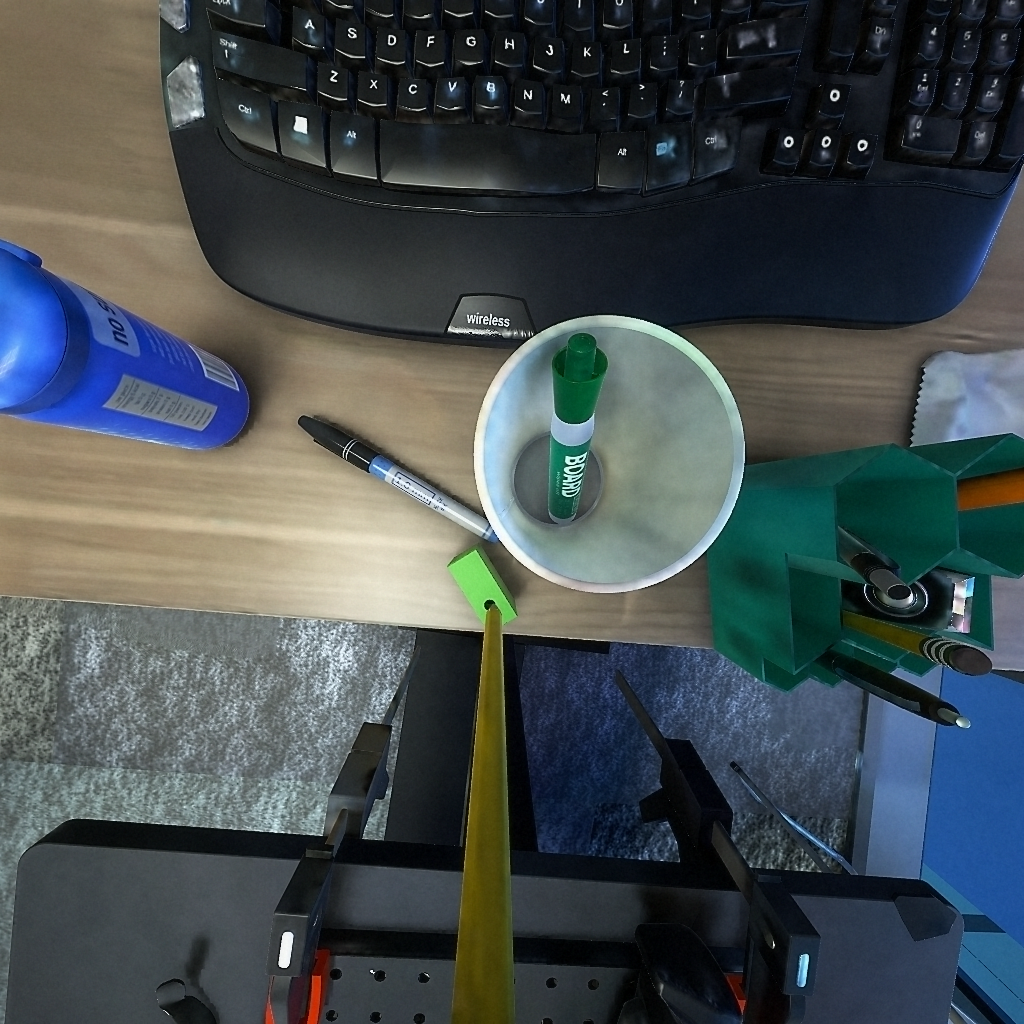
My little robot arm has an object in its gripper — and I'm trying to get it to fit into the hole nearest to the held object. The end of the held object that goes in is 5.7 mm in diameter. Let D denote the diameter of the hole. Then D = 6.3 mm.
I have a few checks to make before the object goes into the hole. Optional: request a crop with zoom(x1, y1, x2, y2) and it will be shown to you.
zoom(450, 550, 550, 650)
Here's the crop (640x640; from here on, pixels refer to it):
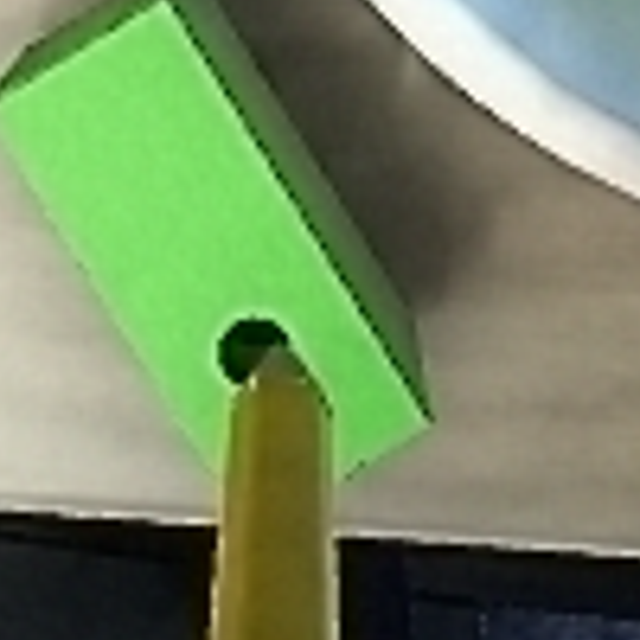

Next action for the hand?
Swing the object's back end 3.8 degrees nearer to the camera, pivoting on its leading end. Shift the object 2.2 mm to the left and 5.7 mm further from the camera. Then push it straight in.

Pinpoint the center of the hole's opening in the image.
[255, 353]

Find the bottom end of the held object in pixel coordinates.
[282, 337]

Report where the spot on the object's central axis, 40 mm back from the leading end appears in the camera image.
[276, 571]

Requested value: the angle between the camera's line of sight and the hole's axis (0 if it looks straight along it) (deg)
16.8 degrees

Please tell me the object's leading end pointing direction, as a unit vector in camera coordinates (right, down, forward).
[-0.04, -0.09, 0.99]

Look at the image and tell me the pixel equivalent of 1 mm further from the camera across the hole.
11.6

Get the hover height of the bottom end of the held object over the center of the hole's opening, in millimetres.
14.2 mm

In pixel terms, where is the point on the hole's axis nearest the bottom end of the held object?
[250, 407]

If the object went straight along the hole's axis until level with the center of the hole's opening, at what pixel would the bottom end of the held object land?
[284, 289]
